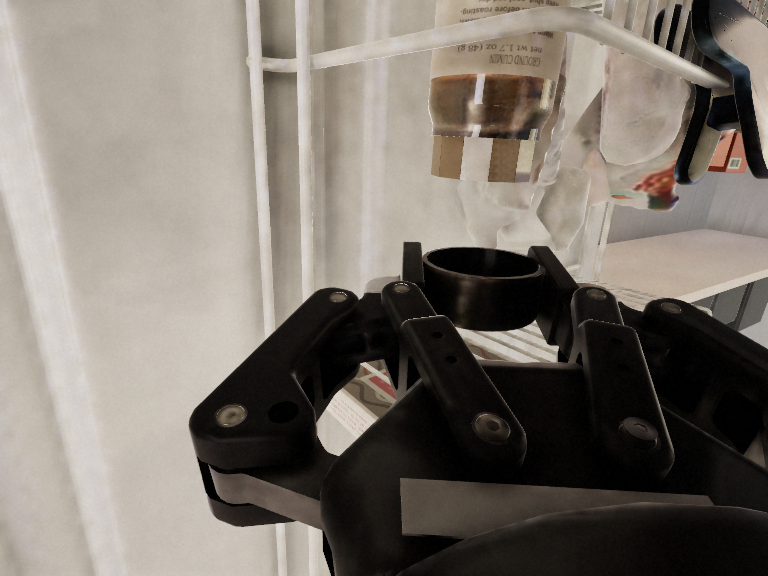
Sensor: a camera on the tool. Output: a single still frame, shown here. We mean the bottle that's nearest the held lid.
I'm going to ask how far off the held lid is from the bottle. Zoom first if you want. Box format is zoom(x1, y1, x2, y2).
zoom(420, 90, 670, 340)
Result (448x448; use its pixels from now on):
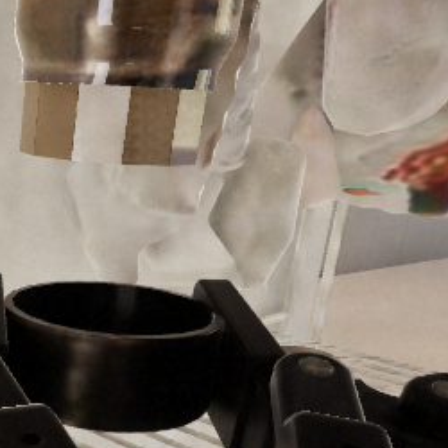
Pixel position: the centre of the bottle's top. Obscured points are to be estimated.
[107, 157]
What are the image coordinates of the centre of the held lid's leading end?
[111, 305]
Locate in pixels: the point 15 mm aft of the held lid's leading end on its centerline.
[103, 374]
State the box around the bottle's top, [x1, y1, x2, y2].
[21, 150, 196, 165]
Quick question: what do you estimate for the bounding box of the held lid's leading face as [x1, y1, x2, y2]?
[3, 280, 224, 338]
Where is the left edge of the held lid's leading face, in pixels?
[2, 296]
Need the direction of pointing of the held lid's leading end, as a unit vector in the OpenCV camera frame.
[0.03, -0.94, -0.33]
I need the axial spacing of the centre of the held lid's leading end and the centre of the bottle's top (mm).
27.6 mm
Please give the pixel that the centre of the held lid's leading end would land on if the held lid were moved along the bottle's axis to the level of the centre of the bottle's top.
[129, 166]
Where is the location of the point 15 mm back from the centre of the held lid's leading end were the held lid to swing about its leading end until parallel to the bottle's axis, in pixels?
[102, 374]
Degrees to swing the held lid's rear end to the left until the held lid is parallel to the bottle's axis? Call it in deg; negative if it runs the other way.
1.0
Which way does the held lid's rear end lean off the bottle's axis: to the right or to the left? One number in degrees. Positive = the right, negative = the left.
1.0
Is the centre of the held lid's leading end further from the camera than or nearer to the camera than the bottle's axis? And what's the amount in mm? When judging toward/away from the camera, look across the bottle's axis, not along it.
Unclear from this view: somewhere between 44.0 mm nearer and 19.0 mm nearer. I'd look again from closer, or from another side.
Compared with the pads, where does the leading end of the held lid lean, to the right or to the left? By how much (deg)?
right, 0.6 degrees
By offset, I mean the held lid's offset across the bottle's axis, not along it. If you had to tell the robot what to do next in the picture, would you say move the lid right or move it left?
I'd say move it left.
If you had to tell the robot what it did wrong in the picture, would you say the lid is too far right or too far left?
I'd say it's too far right.
